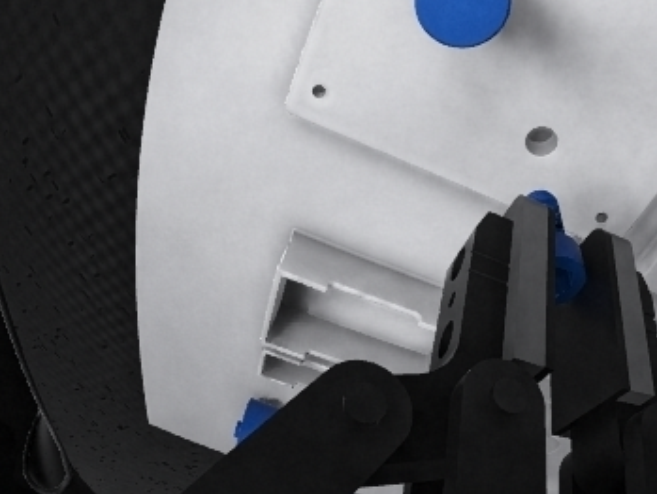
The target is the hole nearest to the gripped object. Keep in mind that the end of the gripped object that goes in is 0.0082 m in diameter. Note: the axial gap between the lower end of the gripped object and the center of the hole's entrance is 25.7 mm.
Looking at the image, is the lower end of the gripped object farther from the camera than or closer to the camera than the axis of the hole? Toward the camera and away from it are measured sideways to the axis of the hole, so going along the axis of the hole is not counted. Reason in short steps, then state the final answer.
Leading end at (540, 204), hole at (541, 141)
Gap along the axis ≈ 25.7 mm
Pushed straight in, it lands at (533, 154)
Its miss has a component of 11.0 px farther from the camera
Scale that way ≈ 3.2 px/mm
Offset = 11.0 / 3.2 = 3.4 mm
So: Farther

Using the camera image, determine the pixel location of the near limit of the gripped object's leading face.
(537, 189)

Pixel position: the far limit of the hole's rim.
(543, 156)
